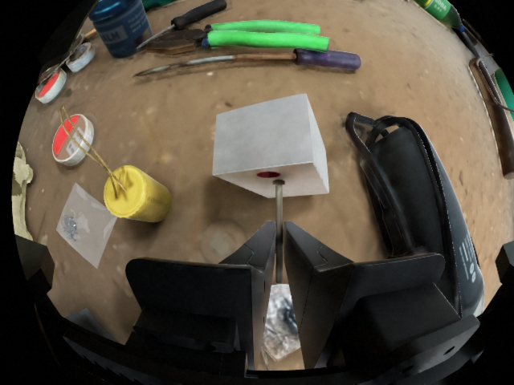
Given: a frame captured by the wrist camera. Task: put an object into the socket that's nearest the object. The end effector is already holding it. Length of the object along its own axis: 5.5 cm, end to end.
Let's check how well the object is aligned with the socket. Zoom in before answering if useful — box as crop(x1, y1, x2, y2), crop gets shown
crop(220, 150, 320, 250)
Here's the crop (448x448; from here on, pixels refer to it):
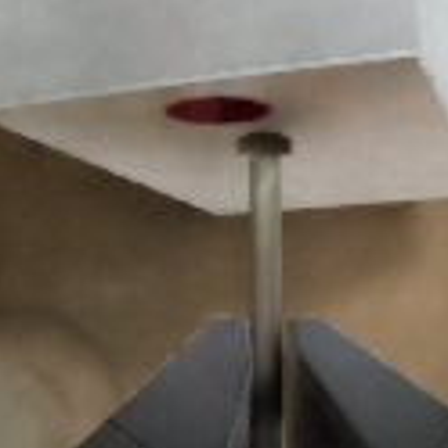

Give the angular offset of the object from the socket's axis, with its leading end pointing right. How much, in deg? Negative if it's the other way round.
0

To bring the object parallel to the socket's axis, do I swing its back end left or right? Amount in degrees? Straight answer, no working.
0°

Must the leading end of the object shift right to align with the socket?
No

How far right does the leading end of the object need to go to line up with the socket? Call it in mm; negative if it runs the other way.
-5

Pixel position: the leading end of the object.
[263, 134]

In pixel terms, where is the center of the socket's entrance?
[219, 110]

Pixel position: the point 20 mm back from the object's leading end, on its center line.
[266, 300]

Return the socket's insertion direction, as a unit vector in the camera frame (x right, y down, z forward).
[0.00, -0.98, 0.19]

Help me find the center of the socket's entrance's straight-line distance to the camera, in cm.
11.1 cm

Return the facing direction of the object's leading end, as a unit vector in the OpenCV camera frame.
[0.00, -0.98, 0.18]

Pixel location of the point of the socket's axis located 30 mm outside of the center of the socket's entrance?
[221, 369]

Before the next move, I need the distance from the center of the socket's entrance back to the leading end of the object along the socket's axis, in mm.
2

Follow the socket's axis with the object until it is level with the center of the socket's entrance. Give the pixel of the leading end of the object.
[263, 119]
